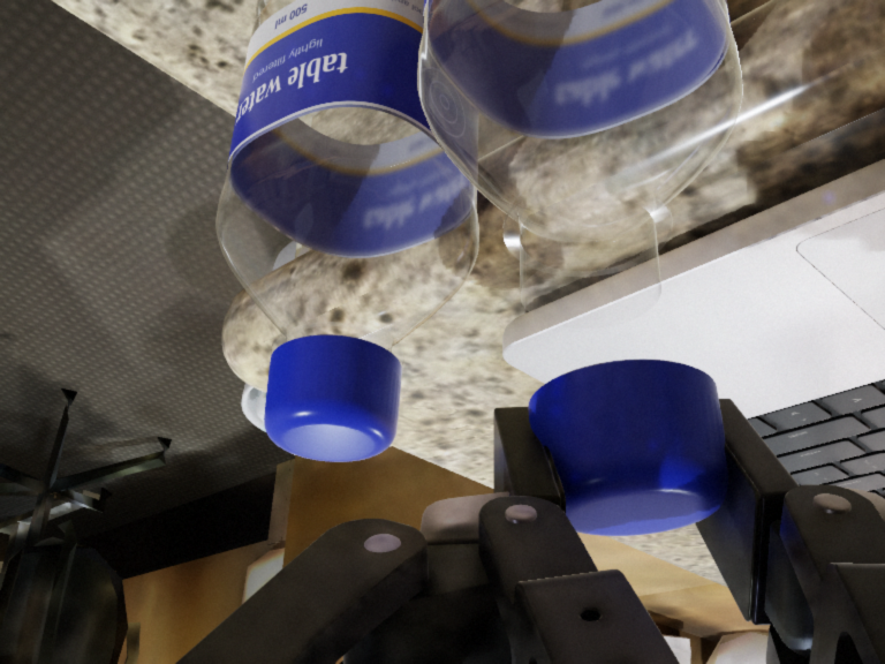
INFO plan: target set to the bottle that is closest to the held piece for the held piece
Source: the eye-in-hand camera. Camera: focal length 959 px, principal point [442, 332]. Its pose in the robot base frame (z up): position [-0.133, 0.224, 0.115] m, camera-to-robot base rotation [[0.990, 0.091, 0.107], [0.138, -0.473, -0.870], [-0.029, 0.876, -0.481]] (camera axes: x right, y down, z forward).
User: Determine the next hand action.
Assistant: Tilt the held piece's rear end 3° left, pivoting on its leading end. Shift the held piece 0.42 cm left and 0.22 cm to the far side. Then push it straight on.
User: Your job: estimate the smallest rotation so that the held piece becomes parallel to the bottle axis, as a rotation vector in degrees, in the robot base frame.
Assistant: [0, -3, 0]
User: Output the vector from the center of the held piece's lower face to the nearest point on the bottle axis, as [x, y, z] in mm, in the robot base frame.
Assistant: [-3.3, -3.4, 0.0]
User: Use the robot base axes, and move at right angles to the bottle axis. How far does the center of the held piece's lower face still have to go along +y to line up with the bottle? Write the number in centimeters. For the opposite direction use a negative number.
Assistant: -0.34
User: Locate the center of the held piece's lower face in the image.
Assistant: [621, 399]
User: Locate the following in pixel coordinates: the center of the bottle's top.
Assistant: [590, 294]
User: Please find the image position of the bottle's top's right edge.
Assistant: [662, 290]
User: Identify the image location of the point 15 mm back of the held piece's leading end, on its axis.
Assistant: [632, 484]
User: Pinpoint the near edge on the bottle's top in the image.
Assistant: [587, 256]
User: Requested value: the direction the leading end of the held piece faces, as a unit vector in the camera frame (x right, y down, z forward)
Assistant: [-0.03, -0.88, 0.47]
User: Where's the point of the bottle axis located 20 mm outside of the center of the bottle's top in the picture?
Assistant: [595, 394]
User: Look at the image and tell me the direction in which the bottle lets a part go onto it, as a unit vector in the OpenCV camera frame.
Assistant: [0.03, -0.88, 0.48]
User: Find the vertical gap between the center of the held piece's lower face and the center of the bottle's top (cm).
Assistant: 2.21 cm
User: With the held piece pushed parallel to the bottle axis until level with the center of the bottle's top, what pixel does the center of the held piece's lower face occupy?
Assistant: [613, 286]
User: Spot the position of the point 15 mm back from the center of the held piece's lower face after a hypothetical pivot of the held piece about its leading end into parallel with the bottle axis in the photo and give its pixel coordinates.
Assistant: [626, 484]
